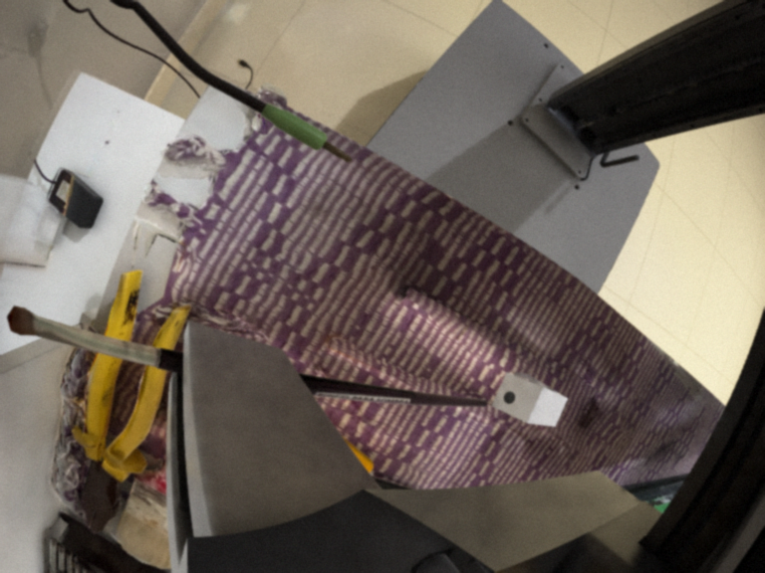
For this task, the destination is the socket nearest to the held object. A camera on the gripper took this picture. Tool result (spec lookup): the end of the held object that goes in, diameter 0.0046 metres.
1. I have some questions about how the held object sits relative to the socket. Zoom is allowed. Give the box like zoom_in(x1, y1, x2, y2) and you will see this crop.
zoom_in(450, 350, 550, 450)
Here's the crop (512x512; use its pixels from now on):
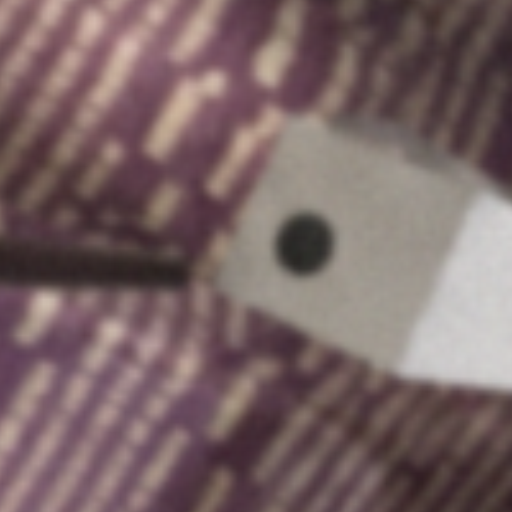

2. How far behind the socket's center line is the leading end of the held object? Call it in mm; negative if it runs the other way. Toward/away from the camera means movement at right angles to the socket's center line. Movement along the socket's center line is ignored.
6.1

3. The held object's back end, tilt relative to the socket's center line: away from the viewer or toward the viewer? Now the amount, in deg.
away, 5°
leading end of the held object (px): (181,273)
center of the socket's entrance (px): (304,244)
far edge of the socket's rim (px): (277,237)
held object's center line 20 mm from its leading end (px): (57,265)
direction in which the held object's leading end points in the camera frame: [0.71, 0.27, 0.65]
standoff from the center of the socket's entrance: 11.8 mm
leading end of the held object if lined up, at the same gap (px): (258,230)
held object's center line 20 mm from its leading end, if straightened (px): (82,250)
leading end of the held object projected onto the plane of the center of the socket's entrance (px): (231,284)
